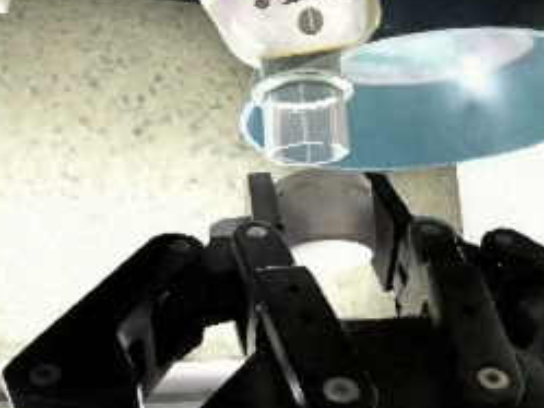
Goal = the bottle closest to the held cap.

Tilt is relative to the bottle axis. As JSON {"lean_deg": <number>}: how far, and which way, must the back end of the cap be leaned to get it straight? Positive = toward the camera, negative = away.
{"lean_deg": -12}
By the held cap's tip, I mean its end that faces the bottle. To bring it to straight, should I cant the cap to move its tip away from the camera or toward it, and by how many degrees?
Tip toward the camera, 12°
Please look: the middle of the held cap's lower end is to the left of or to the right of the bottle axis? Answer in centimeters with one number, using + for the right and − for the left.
0.33
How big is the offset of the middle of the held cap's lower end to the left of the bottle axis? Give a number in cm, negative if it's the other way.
-0.33
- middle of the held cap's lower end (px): (320, 190)
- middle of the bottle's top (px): (307, 155)
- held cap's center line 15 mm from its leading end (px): (323, 236)
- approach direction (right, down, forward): [-0.02, -0.97, 0.25]
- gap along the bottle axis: 1.15 cm
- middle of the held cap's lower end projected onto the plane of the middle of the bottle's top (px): (317, 154)
